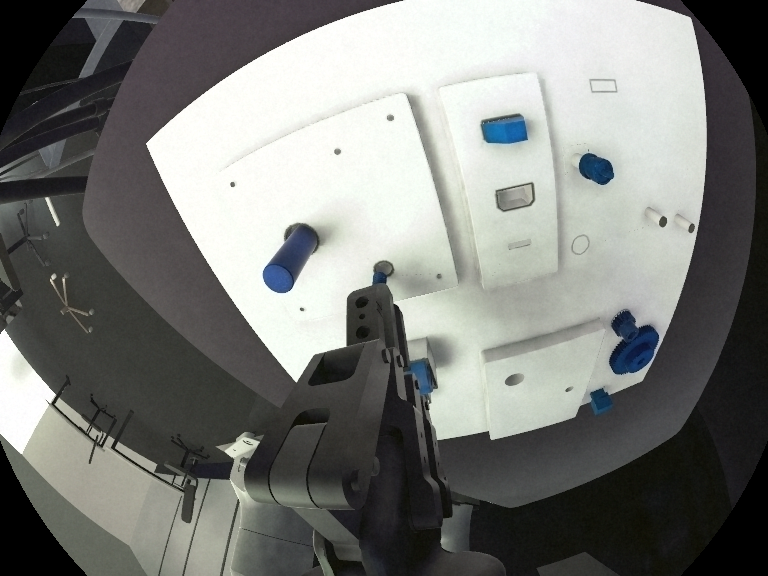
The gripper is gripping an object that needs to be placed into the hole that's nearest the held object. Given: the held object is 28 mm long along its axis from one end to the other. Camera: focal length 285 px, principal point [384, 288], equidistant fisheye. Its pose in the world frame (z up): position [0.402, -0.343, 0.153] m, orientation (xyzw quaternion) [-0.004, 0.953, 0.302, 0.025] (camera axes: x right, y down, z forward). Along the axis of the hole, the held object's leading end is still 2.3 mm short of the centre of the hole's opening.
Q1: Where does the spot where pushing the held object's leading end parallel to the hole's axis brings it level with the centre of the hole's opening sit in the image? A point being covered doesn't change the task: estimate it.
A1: [380, 273]
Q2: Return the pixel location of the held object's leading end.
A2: [380, 276]
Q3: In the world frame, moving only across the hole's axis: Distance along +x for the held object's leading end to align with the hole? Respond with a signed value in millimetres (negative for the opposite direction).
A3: -2.0
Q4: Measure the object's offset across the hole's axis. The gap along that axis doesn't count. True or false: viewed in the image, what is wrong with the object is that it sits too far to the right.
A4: False
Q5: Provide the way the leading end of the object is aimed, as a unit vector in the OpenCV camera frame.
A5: [0.06, -0.77, 0.64]
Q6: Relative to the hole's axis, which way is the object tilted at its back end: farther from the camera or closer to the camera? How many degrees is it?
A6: Unclear from this view: probably between 9° closer and 22° farther. A closer look or another angle would help.
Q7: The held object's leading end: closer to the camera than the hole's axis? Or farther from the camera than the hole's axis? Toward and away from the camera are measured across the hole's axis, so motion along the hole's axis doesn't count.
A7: Farther
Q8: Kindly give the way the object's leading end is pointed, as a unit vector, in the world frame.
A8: [-0.02, -0.26, -0.97]
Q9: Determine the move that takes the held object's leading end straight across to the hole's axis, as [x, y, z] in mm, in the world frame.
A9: [-2.0, -3.0, 0.0]
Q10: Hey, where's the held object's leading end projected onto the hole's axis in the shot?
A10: [383, 271]
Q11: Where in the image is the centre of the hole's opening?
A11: [383, 269]
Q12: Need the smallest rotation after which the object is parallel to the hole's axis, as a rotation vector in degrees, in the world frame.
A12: [15, -1, 0]
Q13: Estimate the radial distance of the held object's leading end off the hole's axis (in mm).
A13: 3.6 mm
